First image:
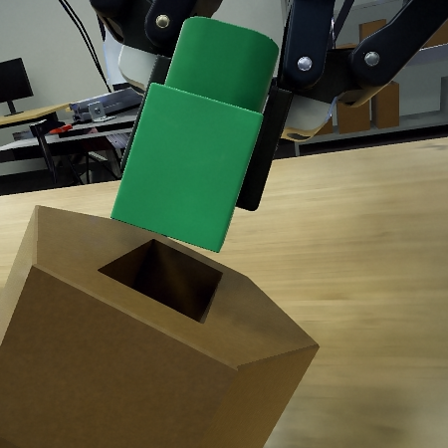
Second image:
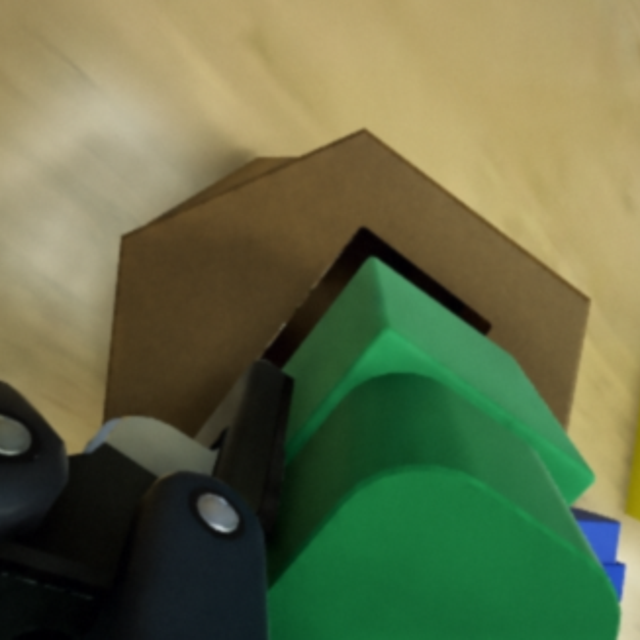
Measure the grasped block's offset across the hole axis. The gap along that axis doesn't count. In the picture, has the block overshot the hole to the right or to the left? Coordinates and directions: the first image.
It has overshot to the left.
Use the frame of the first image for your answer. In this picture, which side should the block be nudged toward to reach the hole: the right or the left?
It should be nudged toward the right.
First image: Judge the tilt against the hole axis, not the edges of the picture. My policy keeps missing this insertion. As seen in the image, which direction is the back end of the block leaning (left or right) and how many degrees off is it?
Left, 7 degrees
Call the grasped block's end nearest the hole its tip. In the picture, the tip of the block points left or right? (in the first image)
right
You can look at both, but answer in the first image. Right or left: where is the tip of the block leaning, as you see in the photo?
right
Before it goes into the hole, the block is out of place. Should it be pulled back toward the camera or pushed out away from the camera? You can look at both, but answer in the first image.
Pulled back
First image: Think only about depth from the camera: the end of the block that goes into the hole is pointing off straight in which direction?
Toward the camera
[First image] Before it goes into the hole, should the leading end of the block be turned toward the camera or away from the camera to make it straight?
away
